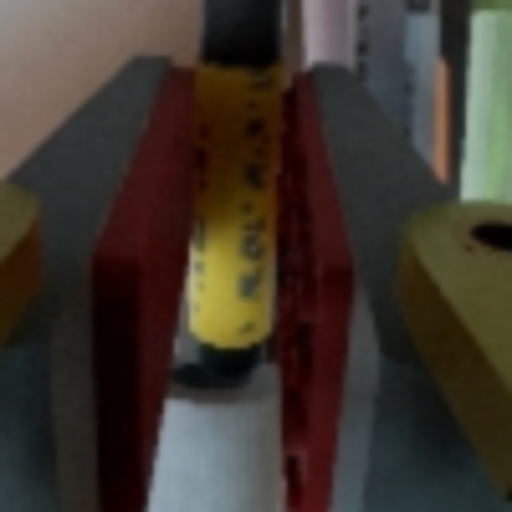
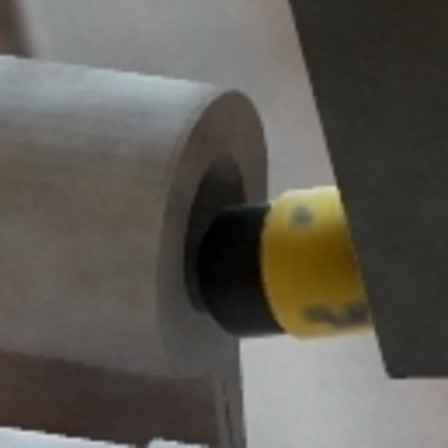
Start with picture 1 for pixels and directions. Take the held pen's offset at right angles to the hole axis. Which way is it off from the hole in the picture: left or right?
Right

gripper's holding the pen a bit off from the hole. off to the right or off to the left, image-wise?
to the right

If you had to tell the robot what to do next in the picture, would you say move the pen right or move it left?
I'd say move it left.

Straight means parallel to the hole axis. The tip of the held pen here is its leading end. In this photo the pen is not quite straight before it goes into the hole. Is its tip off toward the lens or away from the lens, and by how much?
Away from the lens, 16°

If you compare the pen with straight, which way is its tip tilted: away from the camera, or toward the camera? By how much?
Away from the camera, 16 degrees

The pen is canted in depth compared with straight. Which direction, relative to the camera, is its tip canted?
Away from the camera

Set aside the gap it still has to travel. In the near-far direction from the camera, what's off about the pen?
It's too far from the camera.

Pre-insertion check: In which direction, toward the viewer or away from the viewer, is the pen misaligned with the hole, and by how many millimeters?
Away from the viewer, 1.7 mm
